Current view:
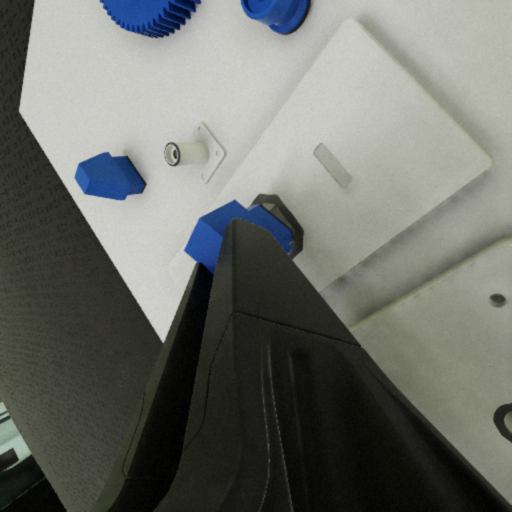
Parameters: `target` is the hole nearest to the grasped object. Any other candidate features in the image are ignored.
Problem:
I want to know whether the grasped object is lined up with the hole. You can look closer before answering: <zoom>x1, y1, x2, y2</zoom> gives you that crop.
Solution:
<zoom>230, 160, 340, 270</zoom>
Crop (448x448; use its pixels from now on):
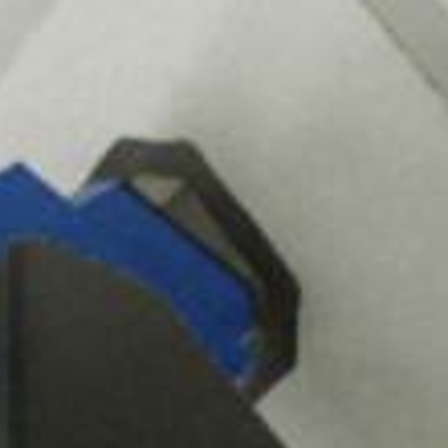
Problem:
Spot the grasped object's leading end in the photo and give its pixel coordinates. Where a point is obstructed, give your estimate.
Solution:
(163, 269)
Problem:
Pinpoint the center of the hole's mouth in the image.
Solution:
(186, 272)
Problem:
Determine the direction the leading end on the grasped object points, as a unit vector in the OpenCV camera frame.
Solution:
[0.48, -0.40, 0.78]
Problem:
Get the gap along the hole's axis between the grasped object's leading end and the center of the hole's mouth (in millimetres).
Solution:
7.5
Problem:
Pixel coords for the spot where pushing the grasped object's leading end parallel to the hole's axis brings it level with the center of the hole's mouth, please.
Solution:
(217, 252)
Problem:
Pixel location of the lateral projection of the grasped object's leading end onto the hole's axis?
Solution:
(132, 290)
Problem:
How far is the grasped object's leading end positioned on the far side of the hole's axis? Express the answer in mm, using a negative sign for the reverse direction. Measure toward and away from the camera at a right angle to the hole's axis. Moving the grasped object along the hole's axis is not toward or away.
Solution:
-3.4
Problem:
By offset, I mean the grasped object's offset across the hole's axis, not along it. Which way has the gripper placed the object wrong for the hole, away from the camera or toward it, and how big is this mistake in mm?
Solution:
Toward the camera, 3.4 mm.
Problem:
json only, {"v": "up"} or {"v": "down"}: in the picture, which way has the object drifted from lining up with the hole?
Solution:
{"v": "up"}
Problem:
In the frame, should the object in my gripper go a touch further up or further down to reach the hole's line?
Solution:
down
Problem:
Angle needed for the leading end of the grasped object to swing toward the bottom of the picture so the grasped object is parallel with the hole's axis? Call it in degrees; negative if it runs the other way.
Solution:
10
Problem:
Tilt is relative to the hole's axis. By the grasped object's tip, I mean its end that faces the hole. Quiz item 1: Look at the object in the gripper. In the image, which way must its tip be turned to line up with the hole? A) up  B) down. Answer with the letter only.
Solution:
B
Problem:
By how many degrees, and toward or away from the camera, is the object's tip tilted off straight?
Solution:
4 degrees, away from the camera.
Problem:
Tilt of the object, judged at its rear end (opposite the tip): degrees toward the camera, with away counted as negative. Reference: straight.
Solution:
4°
